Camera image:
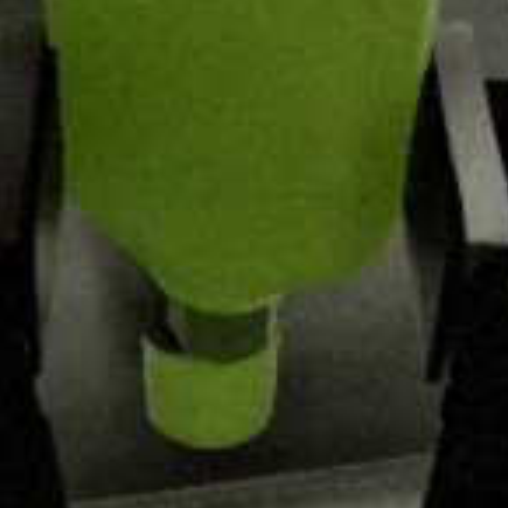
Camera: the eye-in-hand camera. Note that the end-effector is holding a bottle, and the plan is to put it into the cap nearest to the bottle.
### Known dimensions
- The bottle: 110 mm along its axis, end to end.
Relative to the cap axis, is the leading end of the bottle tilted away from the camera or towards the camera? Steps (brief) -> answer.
If it were straight, the bottle would be seen about 48° from end-on
It's seen about 37° from end-on
Its tail end leans 48 - 37 = 11° towards the camera, so its leading end points away from the camera
Answer: away
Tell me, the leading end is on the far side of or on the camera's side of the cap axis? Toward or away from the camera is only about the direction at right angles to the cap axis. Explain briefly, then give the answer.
Leading end at (222, 320), cap at (211, 316)
Gap along the axis ≈ 4.3 mm
Pushed straight in, it lands at (222, 344)
Its miss has a component of 27.4 px towards the camera
Scale that way ≈ 4.97 px/mm
Offset = 27.4 / 4.97 = 5.5 mm
Answer: camera's side
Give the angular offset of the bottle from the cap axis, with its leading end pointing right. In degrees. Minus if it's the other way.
-1
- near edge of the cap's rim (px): (210, 357)
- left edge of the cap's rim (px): (151, 315)
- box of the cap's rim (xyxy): [152, 278, 269, 356]
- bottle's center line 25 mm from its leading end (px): (228, 195)
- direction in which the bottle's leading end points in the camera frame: [-0.01, 0.68, 0.73]
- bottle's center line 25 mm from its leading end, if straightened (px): (225, 169)
